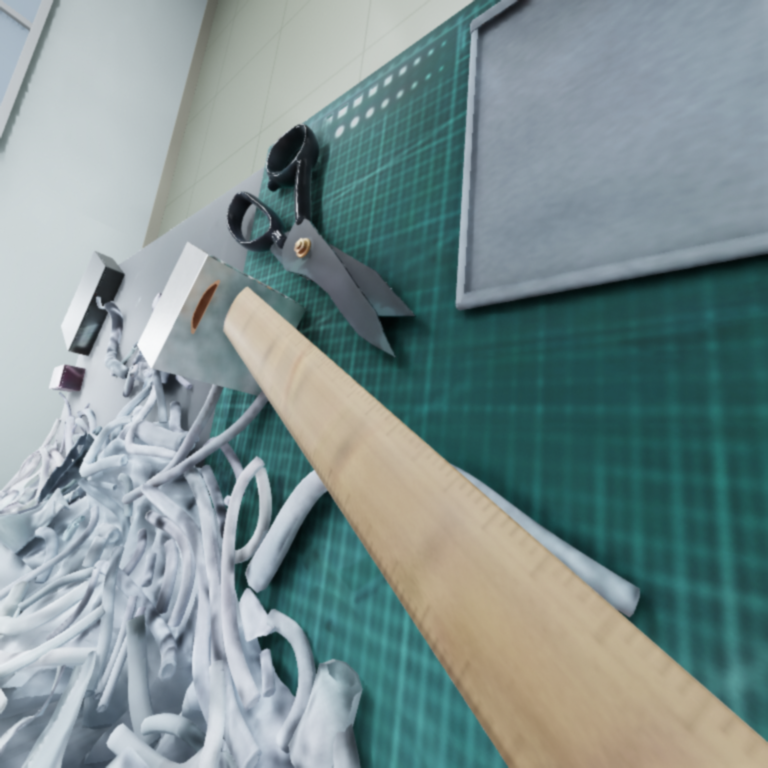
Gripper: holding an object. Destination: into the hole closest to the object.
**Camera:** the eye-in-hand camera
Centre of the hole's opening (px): x=202, y=305
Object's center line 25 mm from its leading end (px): x=245, y=322
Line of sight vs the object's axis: 18.7°
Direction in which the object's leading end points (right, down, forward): [-0.53, -0.42, 0.74]
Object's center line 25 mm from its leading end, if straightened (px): x=253, y=324
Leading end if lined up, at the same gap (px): x=214, y=316
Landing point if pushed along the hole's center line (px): x=220, y=298
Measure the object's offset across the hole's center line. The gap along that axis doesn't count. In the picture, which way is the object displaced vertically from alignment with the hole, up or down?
Up
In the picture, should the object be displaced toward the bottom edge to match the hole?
Yes
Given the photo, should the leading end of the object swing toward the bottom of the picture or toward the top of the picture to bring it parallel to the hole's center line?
Up
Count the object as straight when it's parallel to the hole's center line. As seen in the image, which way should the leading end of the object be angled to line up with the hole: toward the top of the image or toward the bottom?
top
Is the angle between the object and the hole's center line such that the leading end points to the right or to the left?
Right
